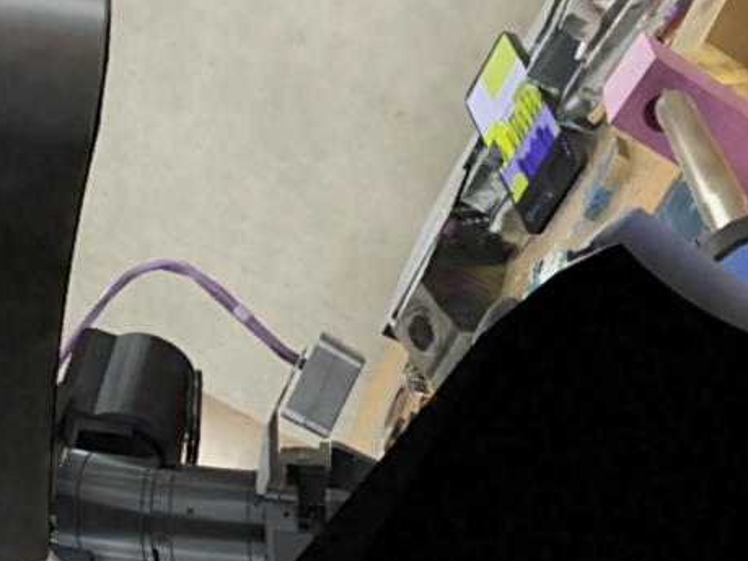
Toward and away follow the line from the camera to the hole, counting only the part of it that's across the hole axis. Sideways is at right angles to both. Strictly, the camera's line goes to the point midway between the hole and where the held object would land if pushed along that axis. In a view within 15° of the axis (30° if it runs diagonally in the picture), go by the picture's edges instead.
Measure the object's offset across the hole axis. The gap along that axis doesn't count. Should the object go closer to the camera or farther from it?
Farther
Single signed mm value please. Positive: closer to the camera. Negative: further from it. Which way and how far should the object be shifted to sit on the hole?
-7.2
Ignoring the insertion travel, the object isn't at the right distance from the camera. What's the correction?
Move it farther from the camera.
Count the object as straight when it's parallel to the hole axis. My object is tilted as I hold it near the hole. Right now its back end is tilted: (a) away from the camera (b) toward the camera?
a
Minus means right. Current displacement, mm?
-3.2 mm
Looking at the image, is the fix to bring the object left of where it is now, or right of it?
The fix is to bring it left.
